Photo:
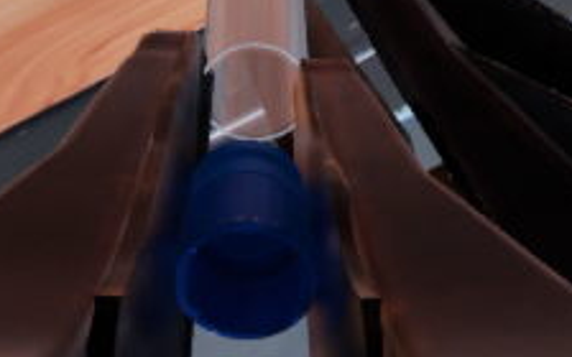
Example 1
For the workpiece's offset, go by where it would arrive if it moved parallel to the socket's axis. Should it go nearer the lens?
Yes
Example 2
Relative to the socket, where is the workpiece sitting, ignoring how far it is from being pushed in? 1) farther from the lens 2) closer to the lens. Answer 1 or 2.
1
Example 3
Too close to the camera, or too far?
Too far.
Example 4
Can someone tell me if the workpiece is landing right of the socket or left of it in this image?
It's landing left of it.
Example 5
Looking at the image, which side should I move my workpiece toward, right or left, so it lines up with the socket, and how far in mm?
Right, 0.6 mm
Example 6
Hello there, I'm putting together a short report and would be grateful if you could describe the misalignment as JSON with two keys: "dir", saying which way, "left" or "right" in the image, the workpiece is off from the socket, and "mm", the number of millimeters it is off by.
{"dir": "left", "mm": 0.6}
